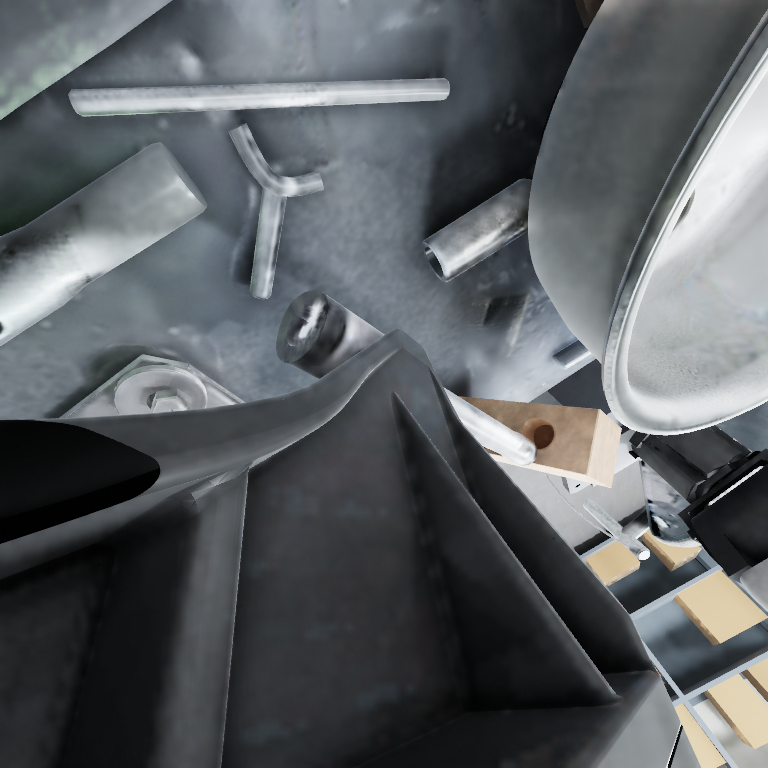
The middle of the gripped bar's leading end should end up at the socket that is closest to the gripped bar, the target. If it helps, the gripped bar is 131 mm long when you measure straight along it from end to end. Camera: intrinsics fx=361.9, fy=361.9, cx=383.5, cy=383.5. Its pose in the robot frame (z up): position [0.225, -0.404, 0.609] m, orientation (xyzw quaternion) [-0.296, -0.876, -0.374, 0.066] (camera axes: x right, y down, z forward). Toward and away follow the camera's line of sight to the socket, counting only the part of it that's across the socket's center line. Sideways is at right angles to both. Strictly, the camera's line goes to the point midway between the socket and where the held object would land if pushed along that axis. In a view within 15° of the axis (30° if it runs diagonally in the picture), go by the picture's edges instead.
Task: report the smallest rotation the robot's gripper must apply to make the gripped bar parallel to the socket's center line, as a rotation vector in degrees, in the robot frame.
[3, 1, 4]
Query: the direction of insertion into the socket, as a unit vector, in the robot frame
[-0.31, 0.95, 0.00]
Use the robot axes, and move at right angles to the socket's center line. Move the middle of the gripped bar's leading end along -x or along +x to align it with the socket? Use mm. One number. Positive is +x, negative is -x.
-10
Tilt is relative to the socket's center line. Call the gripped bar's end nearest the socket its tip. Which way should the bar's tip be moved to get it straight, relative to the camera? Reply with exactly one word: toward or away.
toward
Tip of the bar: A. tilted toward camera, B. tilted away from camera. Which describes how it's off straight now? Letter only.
B
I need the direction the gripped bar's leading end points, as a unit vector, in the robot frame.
[-0.25, 0.96, -0.06]
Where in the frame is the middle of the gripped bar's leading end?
(522, 450)
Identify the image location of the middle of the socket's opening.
(537, 432)
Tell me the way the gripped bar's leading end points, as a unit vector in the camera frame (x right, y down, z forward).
[0.64, 0.34, 0.69]
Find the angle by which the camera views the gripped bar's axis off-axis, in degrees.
24
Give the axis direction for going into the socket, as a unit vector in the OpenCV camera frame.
[0.70, 0.34, 0.63]
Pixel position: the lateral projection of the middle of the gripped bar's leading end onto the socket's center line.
(534, 431)
